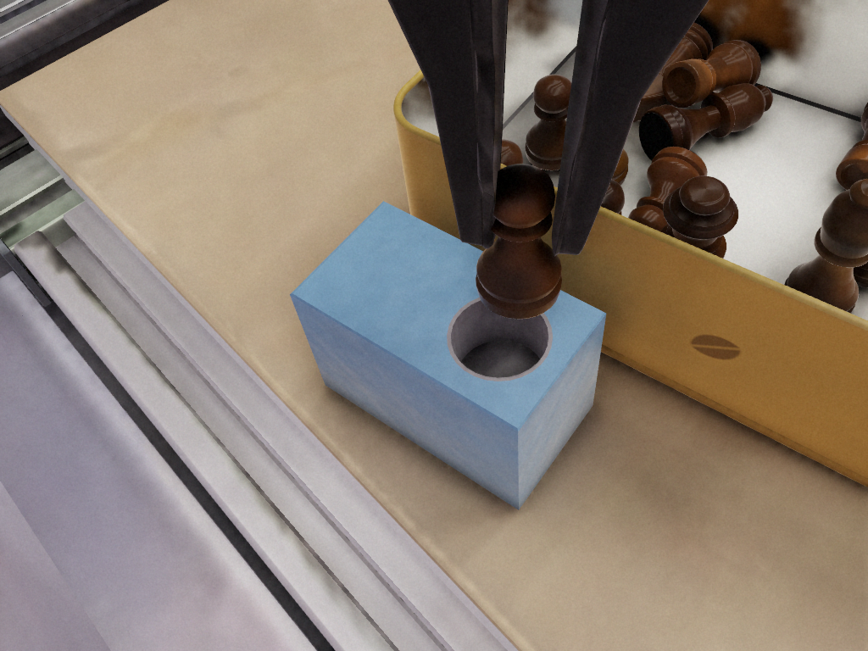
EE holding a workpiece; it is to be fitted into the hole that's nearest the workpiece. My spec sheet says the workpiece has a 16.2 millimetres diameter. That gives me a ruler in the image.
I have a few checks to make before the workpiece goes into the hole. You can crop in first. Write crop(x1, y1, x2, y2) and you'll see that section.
crop(340, 120, 650, 430)
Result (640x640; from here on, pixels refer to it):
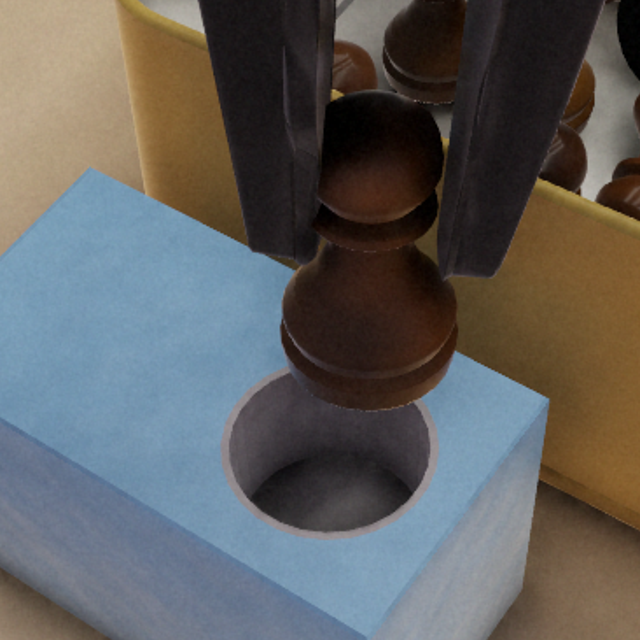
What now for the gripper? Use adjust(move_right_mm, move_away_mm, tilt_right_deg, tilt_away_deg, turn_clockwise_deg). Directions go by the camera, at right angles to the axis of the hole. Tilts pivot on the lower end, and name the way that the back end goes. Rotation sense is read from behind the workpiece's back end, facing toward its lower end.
adjust(-4.0, 1.6, -1, -7, 0)
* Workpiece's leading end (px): [368, 353]
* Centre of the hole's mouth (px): [329, 445]
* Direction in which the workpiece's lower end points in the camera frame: [0.06, 0.66, 0.75]
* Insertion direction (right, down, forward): [0.09, 0.57, 0.82]
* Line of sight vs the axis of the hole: 34.1 degrees
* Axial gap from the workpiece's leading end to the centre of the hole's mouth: 17.5 mm
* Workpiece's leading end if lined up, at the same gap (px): [324, 341]
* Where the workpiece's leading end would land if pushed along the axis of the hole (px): [368, 457]
